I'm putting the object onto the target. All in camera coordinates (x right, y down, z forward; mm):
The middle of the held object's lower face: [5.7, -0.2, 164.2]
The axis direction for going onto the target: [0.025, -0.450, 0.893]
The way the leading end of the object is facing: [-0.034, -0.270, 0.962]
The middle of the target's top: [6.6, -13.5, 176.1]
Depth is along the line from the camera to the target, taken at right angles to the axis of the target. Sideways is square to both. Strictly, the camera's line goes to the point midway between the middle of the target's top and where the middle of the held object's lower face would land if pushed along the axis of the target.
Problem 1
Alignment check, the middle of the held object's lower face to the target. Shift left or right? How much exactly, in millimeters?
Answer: right, 0.8 mm
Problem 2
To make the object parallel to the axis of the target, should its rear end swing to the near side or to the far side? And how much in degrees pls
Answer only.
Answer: far side, 11 degrees
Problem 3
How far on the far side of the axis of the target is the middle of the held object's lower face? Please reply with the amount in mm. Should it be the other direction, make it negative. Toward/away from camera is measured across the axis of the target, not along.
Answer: 6.5
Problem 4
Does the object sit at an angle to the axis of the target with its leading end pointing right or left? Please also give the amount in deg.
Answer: left, 4 degrees
